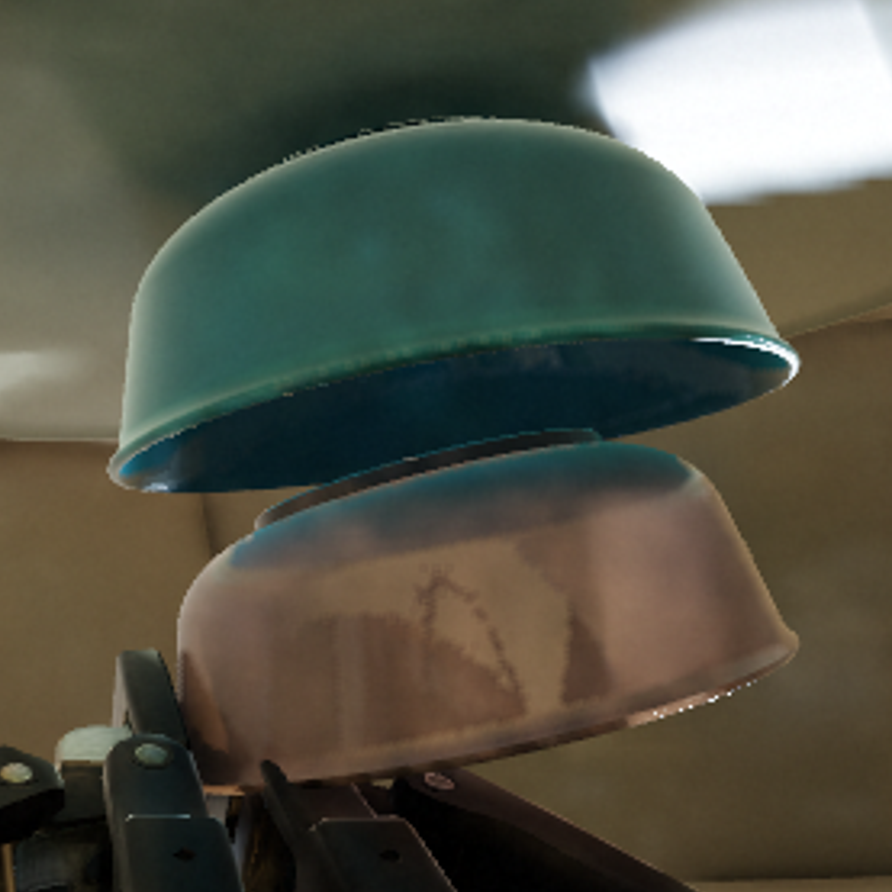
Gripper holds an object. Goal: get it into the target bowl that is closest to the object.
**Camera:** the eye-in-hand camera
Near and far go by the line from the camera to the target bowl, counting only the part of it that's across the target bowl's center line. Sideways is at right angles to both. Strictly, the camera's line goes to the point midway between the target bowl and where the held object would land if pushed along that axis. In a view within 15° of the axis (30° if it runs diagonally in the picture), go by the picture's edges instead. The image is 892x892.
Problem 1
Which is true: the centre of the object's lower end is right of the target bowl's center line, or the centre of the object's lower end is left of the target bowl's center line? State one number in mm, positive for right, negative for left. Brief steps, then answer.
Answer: Leading end at x=426, y=479, target bowl at x=455, y=428
Gap along the axis ≈ 6.3 mm
Pushed straight in, it lands at x=420, y=444
Its miss has a component of 37.8 px left
Scale that way ≈ 5.69 px/mm
Offset = 37.8 / 5.69 = 6.6 mm
Final answer: -6.6
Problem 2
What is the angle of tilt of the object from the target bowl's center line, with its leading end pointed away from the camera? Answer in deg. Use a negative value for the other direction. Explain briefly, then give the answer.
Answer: If it were straight, the object would be seen about 85° from end-on
It's seen about 83° from end-on
Its rear end leans 85 - 83 = 2° towards the camera, so its leading end points away from the camera
Final answer: 2
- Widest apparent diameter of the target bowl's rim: 672 px
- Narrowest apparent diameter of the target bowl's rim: 110 px
